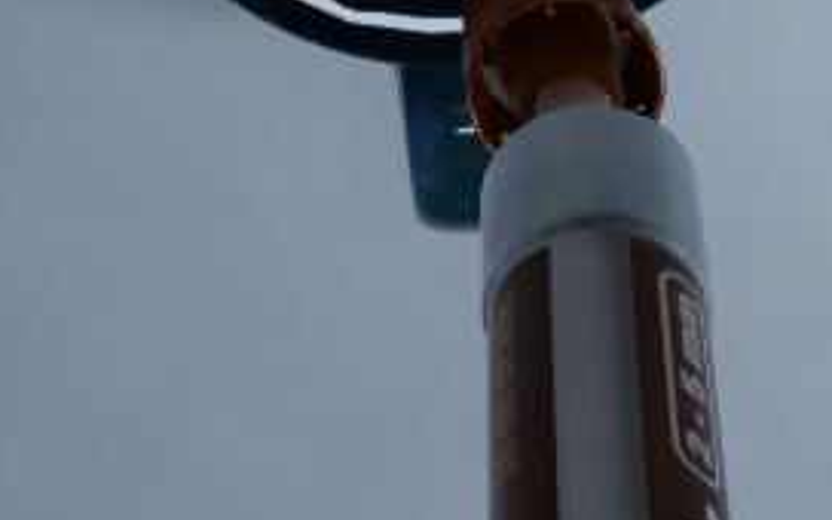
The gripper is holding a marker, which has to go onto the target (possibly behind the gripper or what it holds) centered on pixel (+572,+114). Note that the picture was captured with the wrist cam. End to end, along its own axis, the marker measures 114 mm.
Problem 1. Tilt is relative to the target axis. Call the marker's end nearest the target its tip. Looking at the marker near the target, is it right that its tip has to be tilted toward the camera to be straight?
No

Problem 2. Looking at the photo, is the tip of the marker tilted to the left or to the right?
To the right.
